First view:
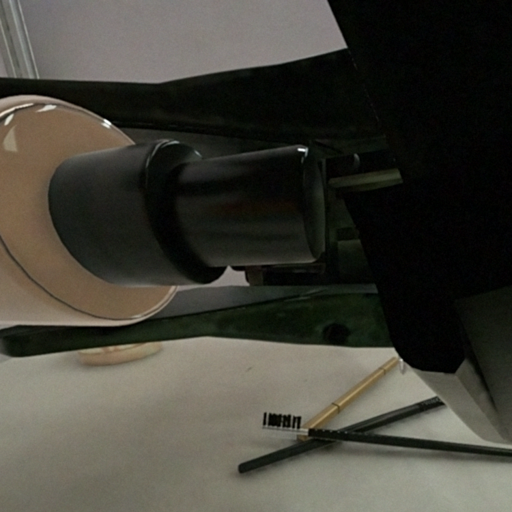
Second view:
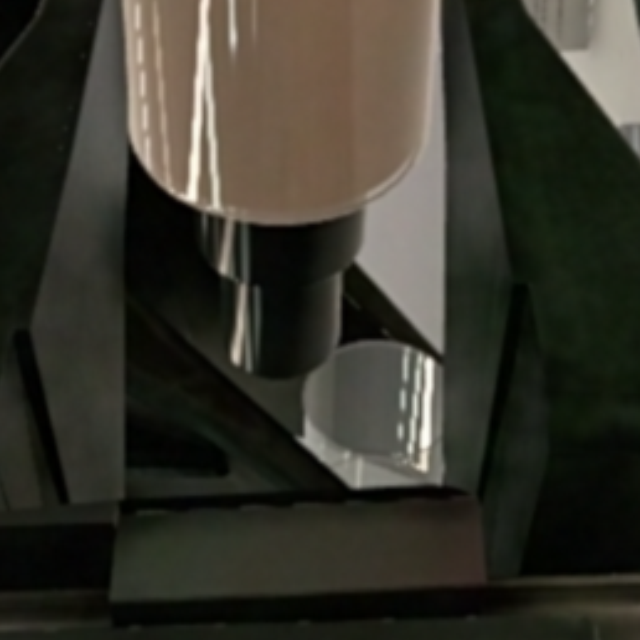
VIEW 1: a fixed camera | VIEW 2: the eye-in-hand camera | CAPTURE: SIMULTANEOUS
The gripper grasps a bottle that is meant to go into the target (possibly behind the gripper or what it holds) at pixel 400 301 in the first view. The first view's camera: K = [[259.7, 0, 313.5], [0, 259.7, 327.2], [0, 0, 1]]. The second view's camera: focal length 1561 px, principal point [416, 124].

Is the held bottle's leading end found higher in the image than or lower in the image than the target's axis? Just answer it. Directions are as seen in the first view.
Higher

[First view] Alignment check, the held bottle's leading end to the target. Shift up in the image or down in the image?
Down

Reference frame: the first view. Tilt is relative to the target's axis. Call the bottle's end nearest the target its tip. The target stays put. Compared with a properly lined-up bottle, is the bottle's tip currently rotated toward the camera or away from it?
The tip is rotated 2° away from the camera.

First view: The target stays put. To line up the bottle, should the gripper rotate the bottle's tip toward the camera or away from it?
Rotate the tip 2° toward the camera.

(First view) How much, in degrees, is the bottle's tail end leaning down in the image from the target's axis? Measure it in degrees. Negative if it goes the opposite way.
-1

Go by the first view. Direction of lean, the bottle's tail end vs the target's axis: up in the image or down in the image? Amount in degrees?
Up, 1°

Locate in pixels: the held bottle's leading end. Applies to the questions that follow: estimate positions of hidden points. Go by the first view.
[317, 207]

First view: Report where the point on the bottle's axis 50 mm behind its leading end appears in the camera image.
[69, 230]

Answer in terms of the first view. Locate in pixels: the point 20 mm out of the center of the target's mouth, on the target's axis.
[281, 304]

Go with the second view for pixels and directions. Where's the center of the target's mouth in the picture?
[380, 397]

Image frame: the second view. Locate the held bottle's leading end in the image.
[280, 342]

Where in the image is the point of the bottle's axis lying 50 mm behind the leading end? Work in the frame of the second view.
[281, 50]

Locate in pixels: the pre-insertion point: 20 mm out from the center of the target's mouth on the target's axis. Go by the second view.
[389, 302]

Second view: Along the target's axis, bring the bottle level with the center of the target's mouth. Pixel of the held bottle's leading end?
[278, 400]

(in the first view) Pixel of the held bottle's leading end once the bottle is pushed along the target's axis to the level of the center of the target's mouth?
[402, 197]
